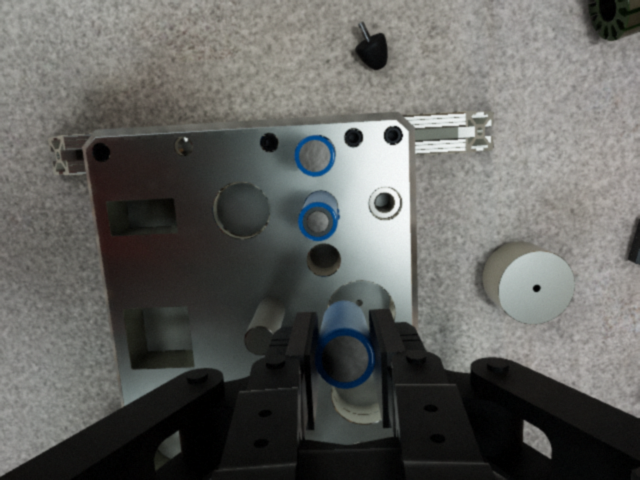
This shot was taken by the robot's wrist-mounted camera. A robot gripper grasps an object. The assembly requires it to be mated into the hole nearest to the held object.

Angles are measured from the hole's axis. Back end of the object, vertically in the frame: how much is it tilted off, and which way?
11°, up
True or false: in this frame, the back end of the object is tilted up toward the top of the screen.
True
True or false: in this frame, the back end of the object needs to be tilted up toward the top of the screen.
False
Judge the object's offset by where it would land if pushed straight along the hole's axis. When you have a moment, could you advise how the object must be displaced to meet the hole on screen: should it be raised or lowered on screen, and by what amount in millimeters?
Raised, 10.7 mm
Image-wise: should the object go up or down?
Up
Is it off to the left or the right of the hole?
right
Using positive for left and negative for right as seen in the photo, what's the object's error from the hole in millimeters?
-9.6 mm
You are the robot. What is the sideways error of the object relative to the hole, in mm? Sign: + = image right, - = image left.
+9.6 mm
